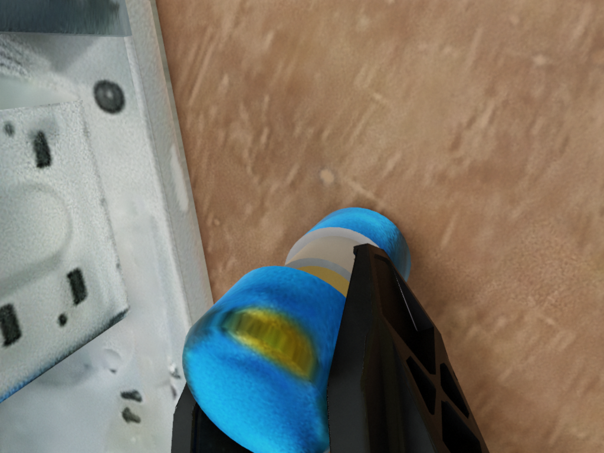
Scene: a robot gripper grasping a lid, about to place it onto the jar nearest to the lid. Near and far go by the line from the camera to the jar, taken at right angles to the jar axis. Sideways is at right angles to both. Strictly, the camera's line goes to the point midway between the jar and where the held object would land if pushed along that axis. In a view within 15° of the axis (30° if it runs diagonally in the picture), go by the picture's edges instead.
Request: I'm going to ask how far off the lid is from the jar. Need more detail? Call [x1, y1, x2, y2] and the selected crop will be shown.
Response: [160, 140, 460, 440]
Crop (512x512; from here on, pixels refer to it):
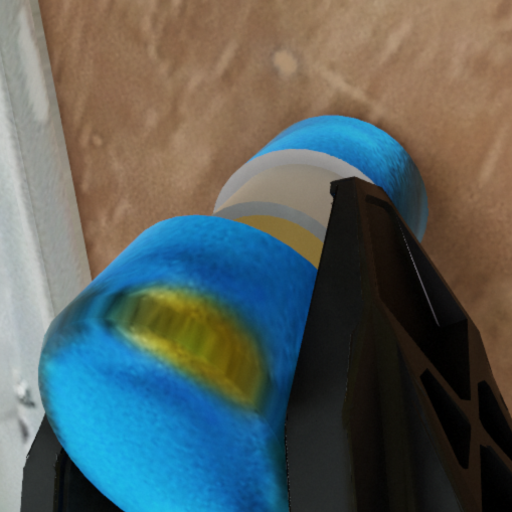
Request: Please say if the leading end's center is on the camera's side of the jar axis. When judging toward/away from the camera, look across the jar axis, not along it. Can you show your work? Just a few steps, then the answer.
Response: Leading end at (240, 331), jar at (269, 291)
Gap along the axis ≈ 20.2 mm
Pushed straight on, it lands at (292, 263)
Its miss has a component of 36.2 px towards the camera
Scale that way ≈ 6.15 px/mm
Offset = 36.2 / 6.15 = 5.9 mm
Answer: yes
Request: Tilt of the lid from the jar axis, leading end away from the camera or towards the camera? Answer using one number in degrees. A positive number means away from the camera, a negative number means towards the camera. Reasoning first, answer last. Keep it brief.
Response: If it were straight, the lid would be seen about 35° from end-on
It's seen about 49° from end-on
Its tail end leans 49 - 35 = 14° away from the camera, so its leading end points towards the camera
Answer: -14
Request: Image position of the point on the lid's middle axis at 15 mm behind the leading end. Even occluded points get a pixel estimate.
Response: (175, 416)
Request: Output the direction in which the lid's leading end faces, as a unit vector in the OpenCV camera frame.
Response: [0.46, -0.46, 0.76]
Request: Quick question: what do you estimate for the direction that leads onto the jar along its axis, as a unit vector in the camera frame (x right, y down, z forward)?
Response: [0.35, -0.29, 0.89]
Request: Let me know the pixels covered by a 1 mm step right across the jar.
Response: 7.1
